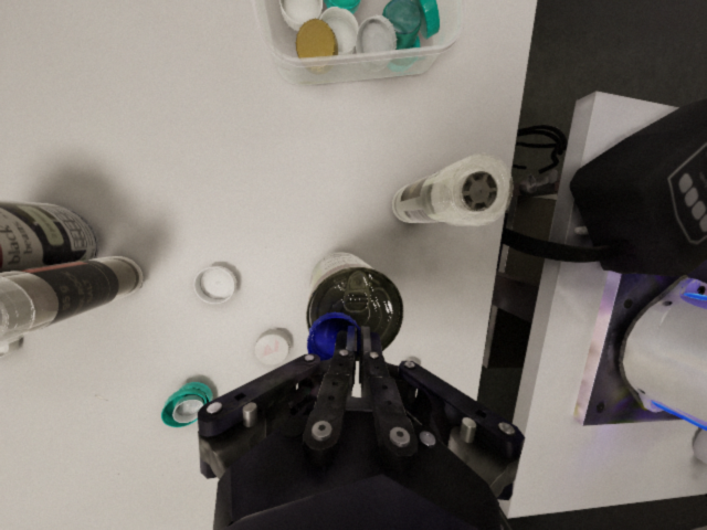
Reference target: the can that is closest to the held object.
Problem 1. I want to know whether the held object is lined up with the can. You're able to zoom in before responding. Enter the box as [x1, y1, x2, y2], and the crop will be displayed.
[210, 180, 460, 430]
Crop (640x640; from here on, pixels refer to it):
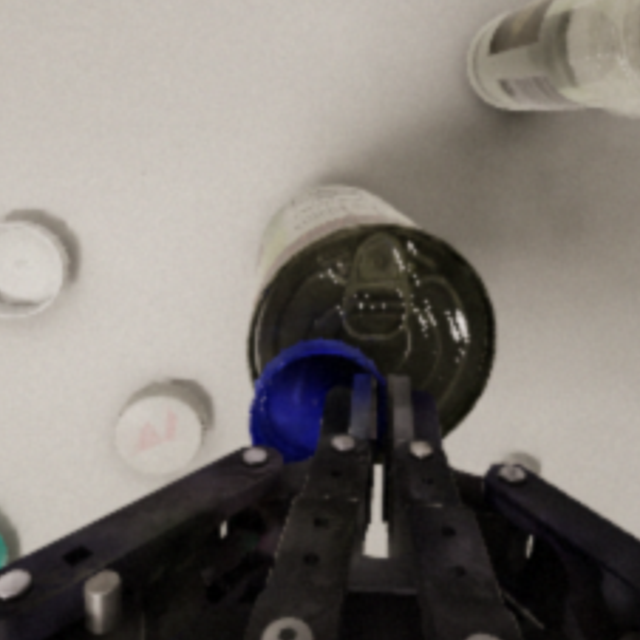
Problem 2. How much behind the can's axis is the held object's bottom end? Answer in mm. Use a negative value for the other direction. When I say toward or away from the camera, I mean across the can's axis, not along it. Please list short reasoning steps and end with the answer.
Leading end at (318, 400), can at (375, 347)
Gap along the axis ≈ 1.6 mm
Pushed straight in, it lands at (318, 398)
Its miss has a component of 29.5 px away from the viewer
Scale that way ≈ 3.18 px/mm
Offset = 29.5 / 3.18 = 9.3 mm
Final answer: 9.3
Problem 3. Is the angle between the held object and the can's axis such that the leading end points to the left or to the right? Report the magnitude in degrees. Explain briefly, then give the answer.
Leading end at (318, 400)
10 mm back along its center line: (321, 416)
If it were straight, that would be at (321, 416)
The difference has a component of 0.2 px to the right
At about 3.66 px/mm, that's 0.2 / 3.66 = 0.1 mm
Its back end leans asin(0.1 / 10) = 1° that way, so its leading end points to the left
Final answer: left, 1°
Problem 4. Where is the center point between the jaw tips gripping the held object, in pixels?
(380, 405)
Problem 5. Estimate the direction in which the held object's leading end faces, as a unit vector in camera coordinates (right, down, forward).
[-0.16, -0.16, 0.97]
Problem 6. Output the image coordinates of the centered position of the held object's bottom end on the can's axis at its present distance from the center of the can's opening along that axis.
(376, 349)
